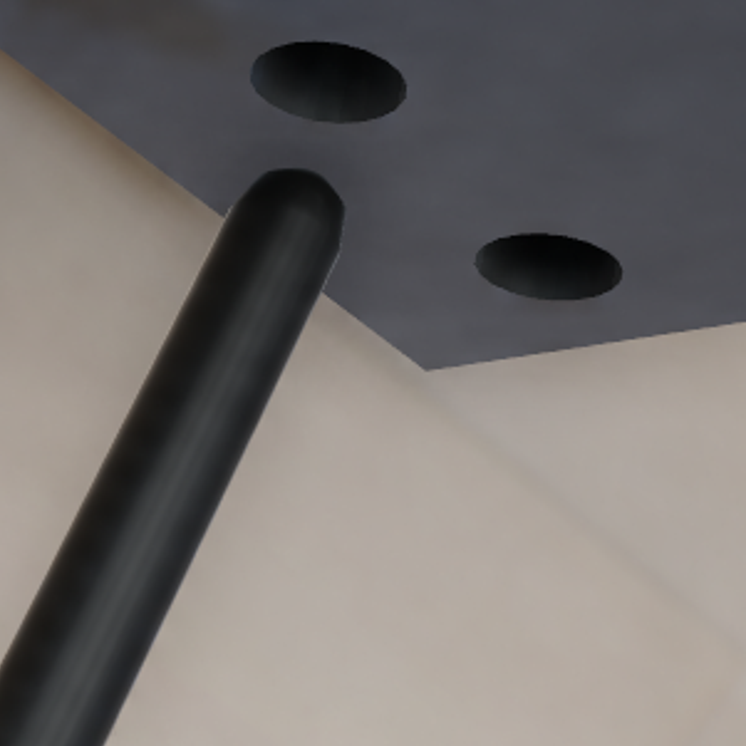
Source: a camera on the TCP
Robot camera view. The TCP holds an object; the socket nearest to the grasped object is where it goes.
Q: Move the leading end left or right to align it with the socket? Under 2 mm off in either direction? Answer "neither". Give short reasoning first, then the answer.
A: Leading end at (309, 179), socket at (327, 83)
Gap along the axis ≈ 4.6 mm
Pushed straight in, it lands at (330, 82)
Its miss has a component of 3.1 px right
Scale that way ≈ 23.97 px/mm
Offset = 3.1 / 23.97 = 0.1 mm
So: neither

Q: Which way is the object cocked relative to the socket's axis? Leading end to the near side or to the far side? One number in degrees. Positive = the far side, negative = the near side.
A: -4
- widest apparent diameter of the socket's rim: 157 px
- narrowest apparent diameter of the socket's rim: 80 px
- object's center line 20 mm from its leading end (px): (107, 595)
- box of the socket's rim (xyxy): [250, 41, 406, 123]
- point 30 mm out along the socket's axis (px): (183, 742)
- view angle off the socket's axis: 60°
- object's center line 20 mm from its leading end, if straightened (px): (214, 618)
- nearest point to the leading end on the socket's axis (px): (306, 180)
